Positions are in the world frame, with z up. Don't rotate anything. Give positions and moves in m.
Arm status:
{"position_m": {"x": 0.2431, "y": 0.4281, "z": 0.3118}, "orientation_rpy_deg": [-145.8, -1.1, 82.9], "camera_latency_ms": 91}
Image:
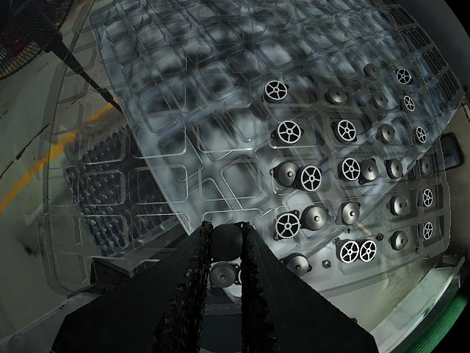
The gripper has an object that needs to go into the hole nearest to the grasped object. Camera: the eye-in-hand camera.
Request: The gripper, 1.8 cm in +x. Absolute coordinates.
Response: {"x": 0.2611, "y": 0.4281, "z": 0.3118}
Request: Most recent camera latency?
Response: 91 ms
